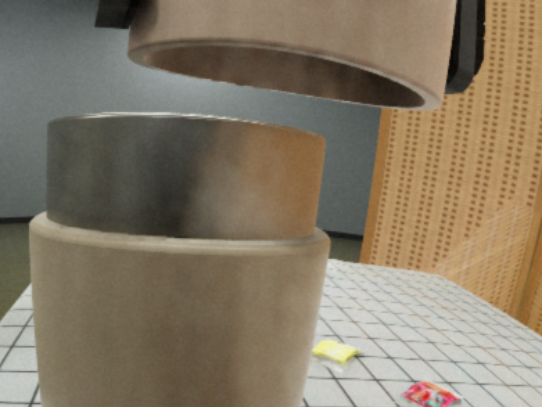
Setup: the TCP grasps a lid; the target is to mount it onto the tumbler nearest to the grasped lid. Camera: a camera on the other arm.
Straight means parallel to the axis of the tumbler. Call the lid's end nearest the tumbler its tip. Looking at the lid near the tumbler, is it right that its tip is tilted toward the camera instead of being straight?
No
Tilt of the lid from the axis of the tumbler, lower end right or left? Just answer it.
left
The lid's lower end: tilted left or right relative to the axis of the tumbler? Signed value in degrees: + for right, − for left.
-2
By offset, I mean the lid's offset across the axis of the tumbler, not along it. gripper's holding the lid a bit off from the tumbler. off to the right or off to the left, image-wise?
to the right
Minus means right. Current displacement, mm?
-18.9 mm
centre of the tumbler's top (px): (187, 124)
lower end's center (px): (284, 77)
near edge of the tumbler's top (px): (170, 112)
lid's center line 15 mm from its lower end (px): (293, 11)
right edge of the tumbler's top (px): (325, 139)
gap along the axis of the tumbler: 12.3 mm
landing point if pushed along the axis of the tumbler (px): (279, 132)
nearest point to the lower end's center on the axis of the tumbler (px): (191, 68)
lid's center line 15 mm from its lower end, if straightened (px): (290, 12)
